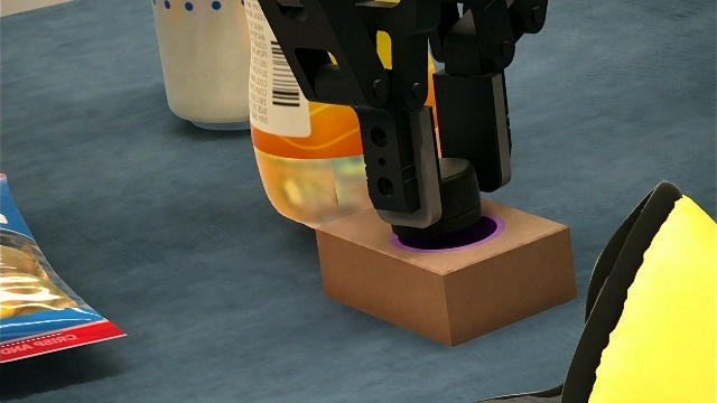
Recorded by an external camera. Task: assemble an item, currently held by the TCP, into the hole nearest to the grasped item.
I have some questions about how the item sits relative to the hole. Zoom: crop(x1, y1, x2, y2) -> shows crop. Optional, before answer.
crop(340, 140, 560, 360)
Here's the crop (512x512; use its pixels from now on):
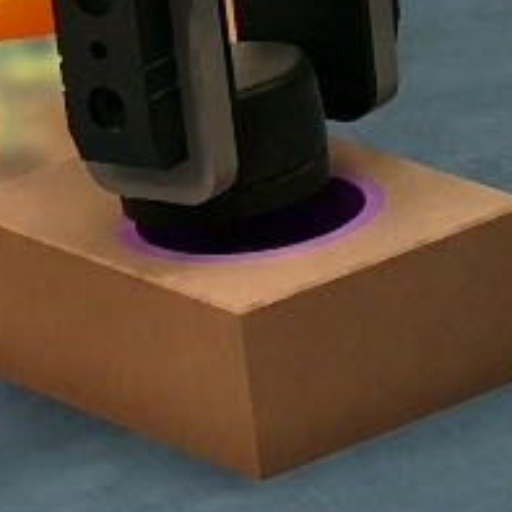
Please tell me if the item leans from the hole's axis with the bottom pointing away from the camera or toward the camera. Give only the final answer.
Toward
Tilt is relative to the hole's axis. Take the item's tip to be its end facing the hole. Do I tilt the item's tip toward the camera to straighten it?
No.
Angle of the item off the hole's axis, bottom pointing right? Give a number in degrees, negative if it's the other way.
3.9
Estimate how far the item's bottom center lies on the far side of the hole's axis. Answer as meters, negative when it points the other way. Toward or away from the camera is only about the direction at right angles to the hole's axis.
0.0038
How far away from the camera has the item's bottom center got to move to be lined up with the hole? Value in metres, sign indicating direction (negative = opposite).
-0.0038
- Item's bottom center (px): x=227, y=192
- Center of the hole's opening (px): x=250, y=212
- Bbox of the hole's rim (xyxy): [135, 171, 365, 254]
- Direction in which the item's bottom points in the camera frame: [0.20, 0.94, 0.27]
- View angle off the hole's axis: 70.2°
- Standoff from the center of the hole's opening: 0.0019 m
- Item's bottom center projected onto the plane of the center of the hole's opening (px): x=229, y=205
